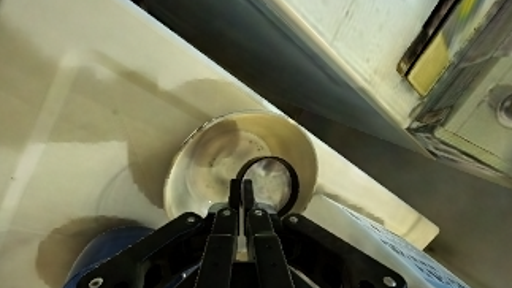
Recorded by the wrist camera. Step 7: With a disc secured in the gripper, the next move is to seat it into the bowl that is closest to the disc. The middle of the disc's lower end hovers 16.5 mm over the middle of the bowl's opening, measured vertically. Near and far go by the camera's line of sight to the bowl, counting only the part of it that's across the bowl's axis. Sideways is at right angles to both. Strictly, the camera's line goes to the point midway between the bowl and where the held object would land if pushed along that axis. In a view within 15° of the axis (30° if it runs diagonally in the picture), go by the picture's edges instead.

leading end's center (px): [263, 186]
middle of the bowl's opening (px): [248, 191]
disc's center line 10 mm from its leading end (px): [268, 188]
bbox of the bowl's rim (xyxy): [167, 113, 316, 252]
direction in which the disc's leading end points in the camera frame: [-0.32, -0.11, 0.94]
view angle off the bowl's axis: 37 deg
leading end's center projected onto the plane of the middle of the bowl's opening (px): [256, 177]
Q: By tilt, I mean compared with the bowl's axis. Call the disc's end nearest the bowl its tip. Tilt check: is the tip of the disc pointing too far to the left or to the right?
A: left
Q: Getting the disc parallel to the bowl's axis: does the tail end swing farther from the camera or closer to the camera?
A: farther
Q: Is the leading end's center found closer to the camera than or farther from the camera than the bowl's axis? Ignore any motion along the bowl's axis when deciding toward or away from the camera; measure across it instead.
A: closer
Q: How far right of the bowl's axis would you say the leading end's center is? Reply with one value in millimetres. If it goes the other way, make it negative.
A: 12.7
